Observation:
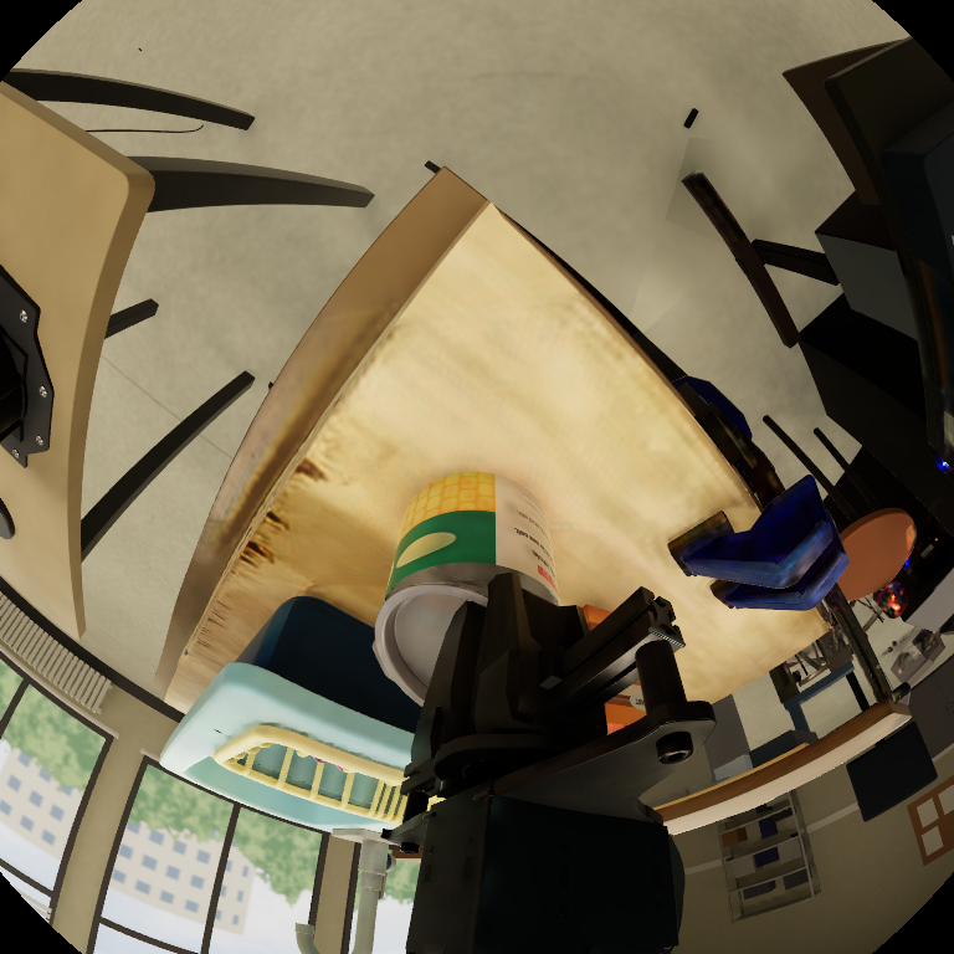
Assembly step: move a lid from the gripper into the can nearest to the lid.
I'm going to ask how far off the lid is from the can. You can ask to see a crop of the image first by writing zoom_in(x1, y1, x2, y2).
zoom_in(350, 420, 670, 740)
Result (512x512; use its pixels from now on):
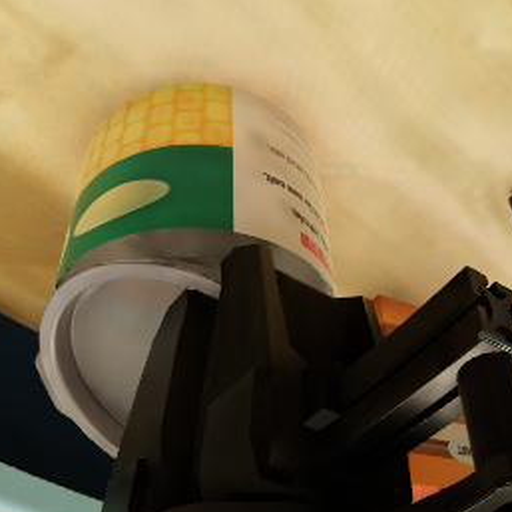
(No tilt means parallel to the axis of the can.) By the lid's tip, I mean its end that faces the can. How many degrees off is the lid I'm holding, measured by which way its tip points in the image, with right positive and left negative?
19°
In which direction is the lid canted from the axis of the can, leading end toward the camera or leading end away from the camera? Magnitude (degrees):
15 deg away
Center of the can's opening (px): (195,320)
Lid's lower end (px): (190,369)
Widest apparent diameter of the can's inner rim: 273 px
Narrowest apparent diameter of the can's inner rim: 163 px
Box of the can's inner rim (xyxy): [58, 225, 331, 389]
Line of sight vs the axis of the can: 53 deg
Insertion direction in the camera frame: [0.02, -0.56, 0.83]
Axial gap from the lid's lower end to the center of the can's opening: 12.9 mm
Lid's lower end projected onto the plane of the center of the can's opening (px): (192,323)
